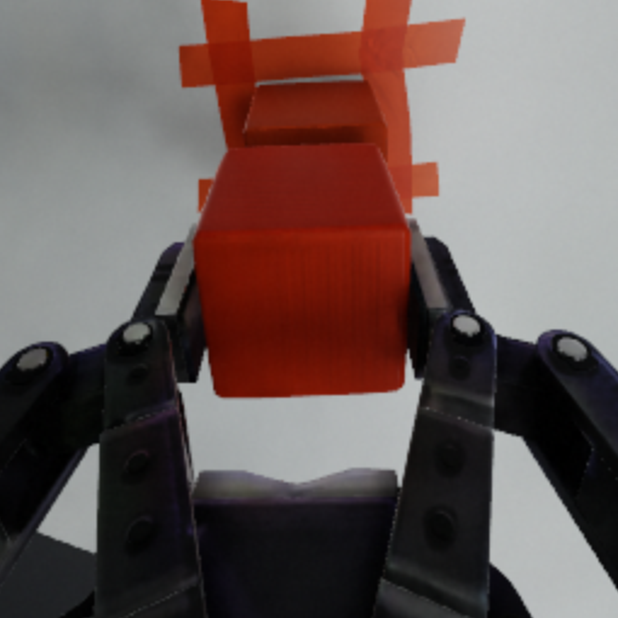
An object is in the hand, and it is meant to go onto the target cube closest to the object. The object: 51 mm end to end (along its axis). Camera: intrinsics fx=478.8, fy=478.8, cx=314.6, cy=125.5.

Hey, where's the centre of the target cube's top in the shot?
[317, 190]

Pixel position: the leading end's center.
[305, 212]

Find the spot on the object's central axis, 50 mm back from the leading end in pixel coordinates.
[303, 321]

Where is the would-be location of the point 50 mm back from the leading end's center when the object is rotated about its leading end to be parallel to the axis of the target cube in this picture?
[303, 329]

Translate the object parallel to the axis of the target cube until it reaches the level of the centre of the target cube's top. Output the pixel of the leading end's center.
[305, 196]

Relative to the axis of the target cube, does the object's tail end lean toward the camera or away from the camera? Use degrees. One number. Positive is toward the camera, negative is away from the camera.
3

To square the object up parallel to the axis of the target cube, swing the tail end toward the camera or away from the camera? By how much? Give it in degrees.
away, 3°

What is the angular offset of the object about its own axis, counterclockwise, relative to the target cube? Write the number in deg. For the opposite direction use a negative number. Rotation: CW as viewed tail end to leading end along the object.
-1

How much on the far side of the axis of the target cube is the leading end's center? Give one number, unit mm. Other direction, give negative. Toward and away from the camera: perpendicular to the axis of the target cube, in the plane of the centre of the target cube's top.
2.4
